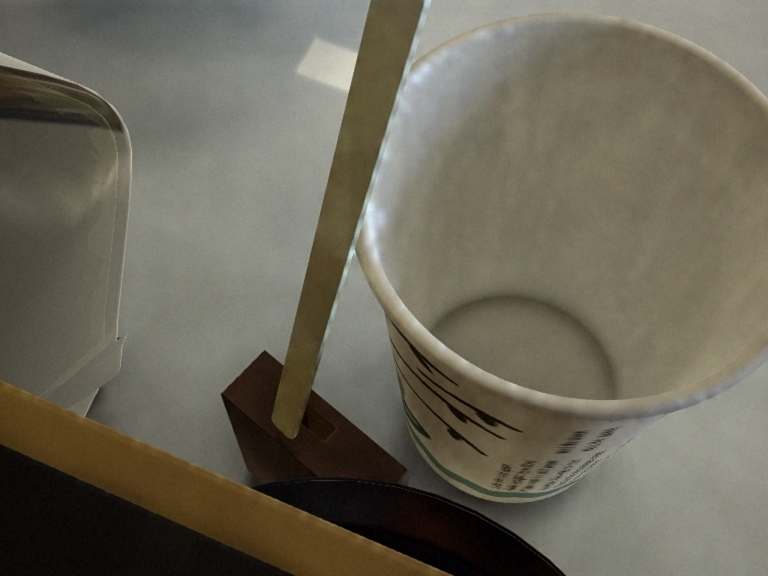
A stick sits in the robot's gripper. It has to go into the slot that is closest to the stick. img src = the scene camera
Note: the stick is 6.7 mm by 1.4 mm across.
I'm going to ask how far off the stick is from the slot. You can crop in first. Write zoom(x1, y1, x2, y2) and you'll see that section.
zoom(170, 370, 340, 540)
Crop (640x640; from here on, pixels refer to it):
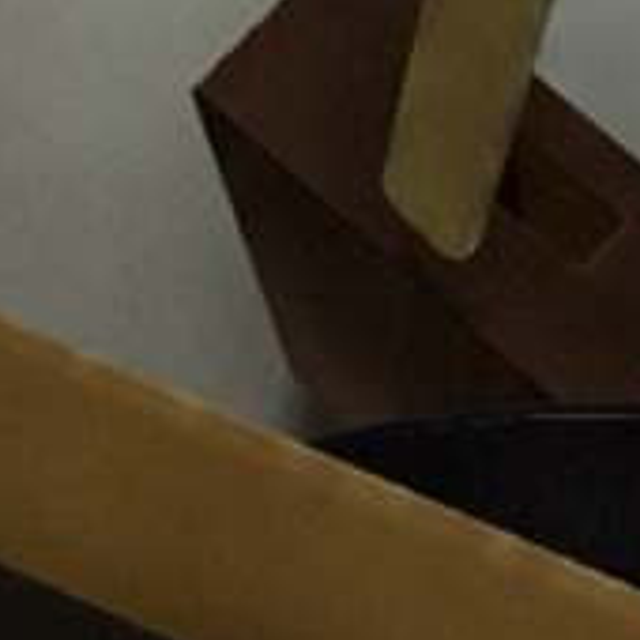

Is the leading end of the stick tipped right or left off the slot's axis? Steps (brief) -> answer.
Leading end at (427, 223)
20 mm back along its center line: (463, 87)
If it were straight, that would be at (400, 101)
The difference has a component of 65.1 px right
At about 19.09 px/mm, that's 65.1 / 19.09 = 3.4 mm
Its top leans asin(3.4 / 20) = 10° that way, so its leading end points left
Answer: left

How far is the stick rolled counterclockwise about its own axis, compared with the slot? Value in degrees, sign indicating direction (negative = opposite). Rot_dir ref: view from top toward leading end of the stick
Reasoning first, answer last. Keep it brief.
Across its leading end, its midline runs from (387, 184) to (466, 262)
Matched to the slot, that would run from (385, 186) to (468, 261)
So it's rolled about 2° clockwise
Answer: -2

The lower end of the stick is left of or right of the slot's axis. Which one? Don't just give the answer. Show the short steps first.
Leading end at (427, 223), slot at (541, 193)
Gap along the axis ≈ 3.1 mm
Pushed straight in, it lands at (430, 240)
Its miss has a component of 117.7 px left
Scale that way ≈ 17.29 px/mm
Offset = 117.7 / 17.29 = 6.8 mm
Answer: left

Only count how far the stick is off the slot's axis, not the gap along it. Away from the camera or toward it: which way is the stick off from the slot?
toward

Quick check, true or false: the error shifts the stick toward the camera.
True

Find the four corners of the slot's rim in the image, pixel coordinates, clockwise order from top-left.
(506, 117), (627, 219), (578, 271), (457, 168)

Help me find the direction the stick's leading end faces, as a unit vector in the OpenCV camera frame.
[-0.18, 0.48, 0.86]
